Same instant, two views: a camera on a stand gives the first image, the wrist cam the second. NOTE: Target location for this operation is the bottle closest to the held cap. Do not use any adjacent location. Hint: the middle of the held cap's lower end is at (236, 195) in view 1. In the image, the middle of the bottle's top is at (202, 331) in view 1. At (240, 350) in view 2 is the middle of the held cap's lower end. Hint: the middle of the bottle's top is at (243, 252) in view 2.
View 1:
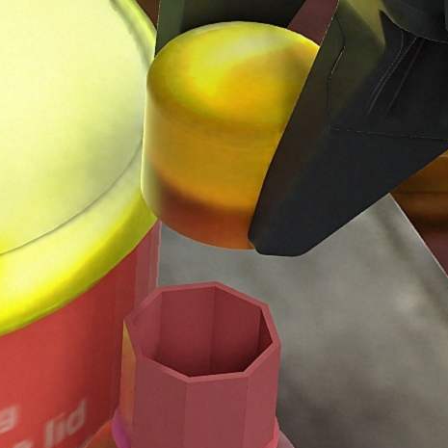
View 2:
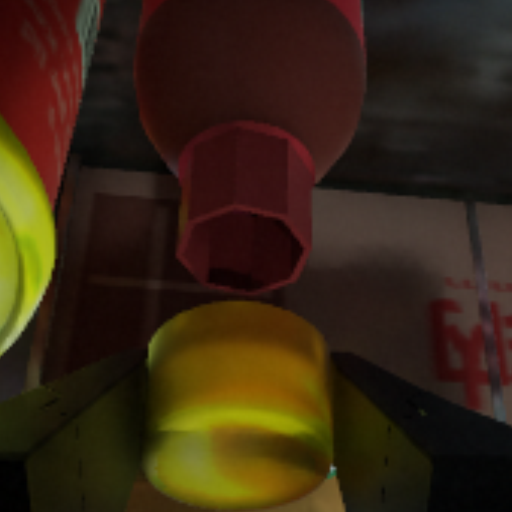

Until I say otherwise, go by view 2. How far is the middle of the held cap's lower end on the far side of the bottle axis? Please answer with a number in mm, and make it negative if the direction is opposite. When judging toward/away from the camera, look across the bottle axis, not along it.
-5.0

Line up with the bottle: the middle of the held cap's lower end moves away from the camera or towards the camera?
away

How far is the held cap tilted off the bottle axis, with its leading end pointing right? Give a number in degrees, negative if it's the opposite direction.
-1
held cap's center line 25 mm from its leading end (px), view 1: (245, 82)
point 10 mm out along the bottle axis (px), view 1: (205, 288)
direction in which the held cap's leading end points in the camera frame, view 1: [-0.04, 0.75, 0.67]
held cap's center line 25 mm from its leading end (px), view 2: (236, 463)
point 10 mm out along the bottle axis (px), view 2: (242, 288)
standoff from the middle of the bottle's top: 30.1 mm
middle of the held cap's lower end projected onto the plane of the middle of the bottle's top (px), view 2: (244, 236)
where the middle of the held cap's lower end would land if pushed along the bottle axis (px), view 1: (227, 324)

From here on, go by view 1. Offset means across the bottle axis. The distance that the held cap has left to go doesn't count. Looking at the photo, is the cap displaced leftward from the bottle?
No

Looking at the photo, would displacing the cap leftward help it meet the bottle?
Yes

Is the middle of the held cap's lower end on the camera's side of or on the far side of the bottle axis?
far side

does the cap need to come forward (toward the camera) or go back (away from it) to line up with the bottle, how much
forward, 2.3 mm
